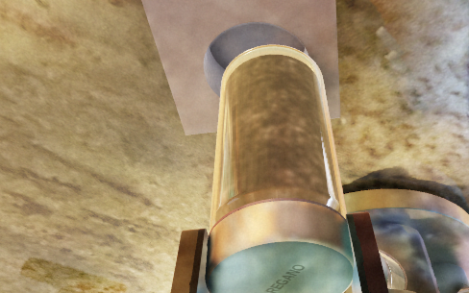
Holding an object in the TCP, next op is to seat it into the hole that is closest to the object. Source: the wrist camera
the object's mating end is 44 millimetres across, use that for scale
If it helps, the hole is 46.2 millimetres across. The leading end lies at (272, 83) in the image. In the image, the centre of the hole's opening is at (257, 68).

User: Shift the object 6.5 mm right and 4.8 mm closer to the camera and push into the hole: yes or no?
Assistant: No. That move goes the wrong way. Tilt the object's back end 2.9° closer to the camera, pivoting on its leading end. Move the object 6.5 mm left and 4.8 mm closer to the camera. Then push it straight in.
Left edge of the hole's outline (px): (203, 69)
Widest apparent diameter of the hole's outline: 107 px
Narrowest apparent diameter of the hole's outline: 87 px
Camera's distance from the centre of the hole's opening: 20.7 cm
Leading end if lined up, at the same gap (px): (257, 74)
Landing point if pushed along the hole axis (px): (272, 77)
